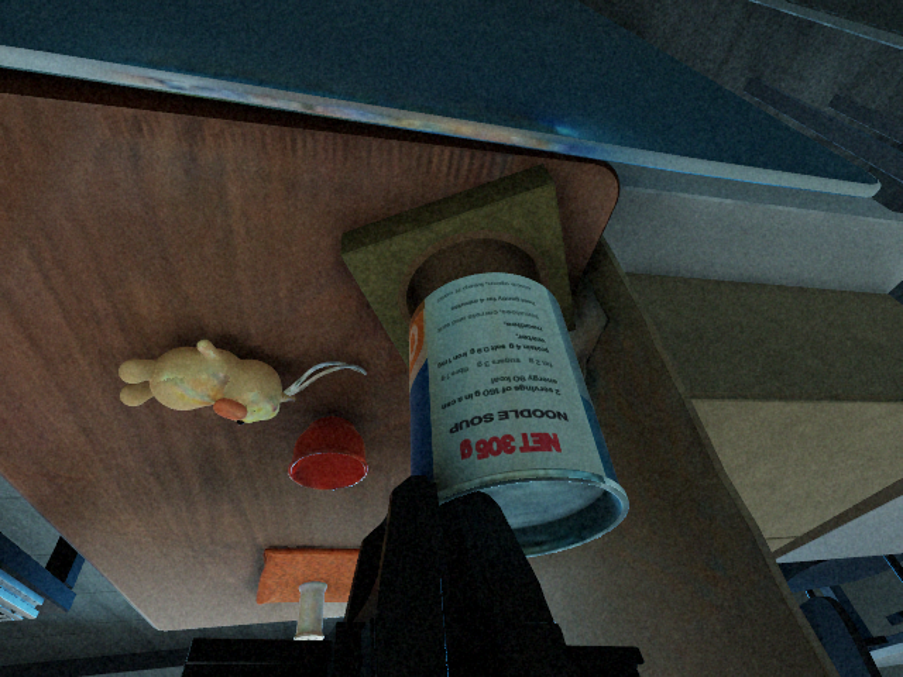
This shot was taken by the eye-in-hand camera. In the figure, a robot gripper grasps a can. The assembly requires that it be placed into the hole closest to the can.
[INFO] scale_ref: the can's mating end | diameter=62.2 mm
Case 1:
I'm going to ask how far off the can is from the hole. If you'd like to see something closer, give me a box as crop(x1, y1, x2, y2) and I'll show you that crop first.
crop(310, 100, 810, 600)
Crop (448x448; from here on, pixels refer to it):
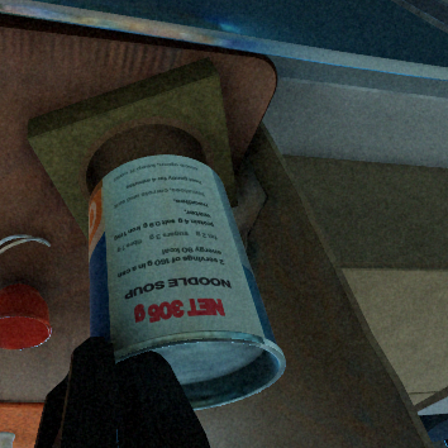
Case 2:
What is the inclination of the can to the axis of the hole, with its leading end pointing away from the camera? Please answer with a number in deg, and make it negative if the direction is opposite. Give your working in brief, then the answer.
If it were straight, the can would be seen about 46° from end-on
It's seen about 48° from end-on
Its back end leans 48 - 46 = 2° farther from the camera, so its leading end points closer to the camera
=> -2
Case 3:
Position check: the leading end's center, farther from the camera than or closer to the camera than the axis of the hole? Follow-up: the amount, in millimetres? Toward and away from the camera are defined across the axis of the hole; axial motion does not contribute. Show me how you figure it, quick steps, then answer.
Leading end at [156, 207], hole at [147, 176]
Gap along the axis ≈ 28.6 mm
Pushed straight in, it lands at [146, 167]
Its miss has a component of 8.4 px closer to the camera
Scale that way ≈ 1.49 px/mm
Offset = 8.4 / 1.49 = 5.6 mm
=> Closer, 5.6 mm
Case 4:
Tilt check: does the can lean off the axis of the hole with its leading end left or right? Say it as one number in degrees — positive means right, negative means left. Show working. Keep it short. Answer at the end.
Leading end at [156, 207]
50 mm back along its center line: [173, 304]
If it were straight, that would be at [180, 301]
The difference has a component of 7.8 px left
At about 2.69 px/mm, that's 7.8 / 2.69 = 2.9 mm
Its back end leans asin(2.9 / 50) = 3° that way, so its leading end points right
=> 3
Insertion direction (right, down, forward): [-0.12, -0.71, 0.70]
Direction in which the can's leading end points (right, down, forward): [-0.07, -0.74, 0.67]
